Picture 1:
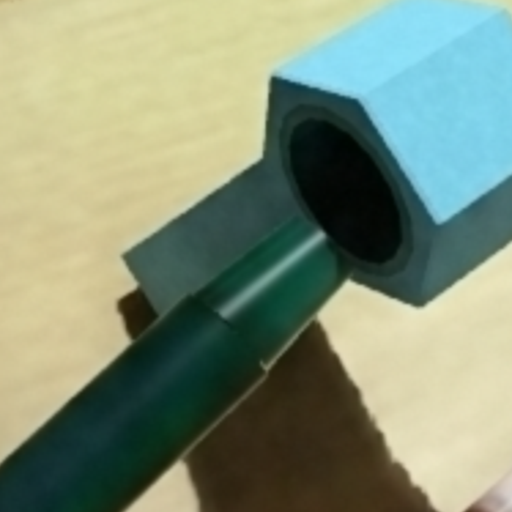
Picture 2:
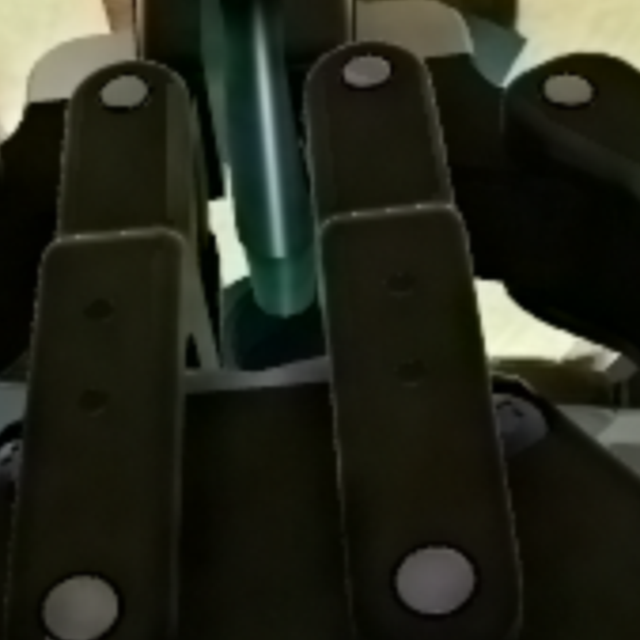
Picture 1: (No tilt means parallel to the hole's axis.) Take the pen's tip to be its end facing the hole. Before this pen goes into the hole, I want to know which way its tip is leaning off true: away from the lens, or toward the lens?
Toward the lens
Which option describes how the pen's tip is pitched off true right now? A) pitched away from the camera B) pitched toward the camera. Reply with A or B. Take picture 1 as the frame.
B
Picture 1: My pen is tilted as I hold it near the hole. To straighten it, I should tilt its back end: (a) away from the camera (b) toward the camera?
b
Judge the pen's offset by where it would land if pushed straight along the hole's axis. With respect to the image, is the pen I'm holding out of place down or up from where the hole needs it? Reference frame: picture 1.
down
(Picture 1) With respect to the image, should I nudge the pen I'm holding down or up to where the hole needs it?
up
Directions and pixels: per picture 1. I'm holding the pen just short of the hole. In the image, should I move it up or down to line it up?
up
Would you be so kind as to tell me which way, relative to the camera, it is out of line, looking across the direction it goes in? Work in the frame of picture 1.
Away from the camera
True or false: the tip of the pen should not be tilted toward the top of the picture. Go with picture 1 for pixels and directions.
True
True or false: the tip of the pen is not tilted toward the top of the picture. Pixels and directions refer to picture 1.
False
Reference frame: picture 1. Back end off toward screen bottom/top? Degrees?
Toward screen bottom, 9°
